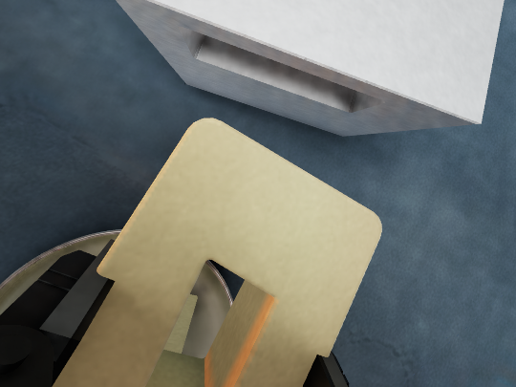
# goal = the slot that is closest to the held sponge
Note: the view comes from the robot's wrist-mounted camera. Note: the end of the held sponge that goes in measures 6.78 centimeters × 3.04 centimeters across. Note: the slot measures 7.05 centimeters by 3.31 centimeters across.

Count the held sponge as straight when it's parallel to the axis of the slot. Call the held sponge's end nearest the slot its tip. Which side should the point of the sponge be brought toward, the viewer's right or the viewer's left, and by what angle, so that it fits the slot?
The viewer's left, 14°
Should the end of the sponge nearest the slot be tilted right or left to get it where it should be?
left
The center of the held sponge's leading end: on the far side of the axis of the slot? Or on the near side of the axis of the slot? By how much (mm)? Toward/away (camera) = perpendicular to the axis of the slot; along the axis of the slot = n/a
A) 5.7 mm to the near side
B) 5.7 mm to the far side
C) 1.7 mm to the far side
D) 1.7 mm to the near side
A
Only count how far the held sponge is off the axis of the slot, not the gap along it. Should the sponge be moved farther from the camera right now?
Yes
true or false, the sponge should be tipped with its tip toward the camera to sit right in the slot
true
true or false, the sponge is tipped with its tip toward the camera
false
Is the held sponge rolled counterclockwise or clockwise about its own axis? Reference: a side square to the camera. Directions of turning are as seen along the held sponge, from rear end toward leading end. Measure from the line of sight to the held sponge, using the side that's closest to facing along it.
clockwise
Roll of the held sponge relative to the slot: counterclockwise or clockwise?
clockwise
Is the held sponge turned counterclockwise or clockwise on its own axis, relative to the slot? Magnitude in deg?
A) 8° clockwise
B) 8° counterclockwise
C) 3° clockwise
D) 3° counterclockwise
A
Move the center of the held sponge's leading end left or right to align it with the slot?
left
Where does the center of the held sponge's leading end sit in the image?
(292, 164)
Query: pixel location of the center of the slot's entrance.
(281, 78)
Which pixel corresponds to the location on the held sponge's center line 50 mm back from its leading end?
(207, 311)
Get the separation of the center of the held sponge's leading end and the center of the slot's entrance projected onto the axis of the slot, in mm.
29.0 mm
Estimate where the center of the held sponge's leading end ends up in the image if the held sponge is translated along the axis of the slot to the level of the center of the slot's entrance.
(316, 84)
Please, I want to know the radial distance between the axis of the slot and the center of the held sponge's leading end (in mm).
14.0 mm
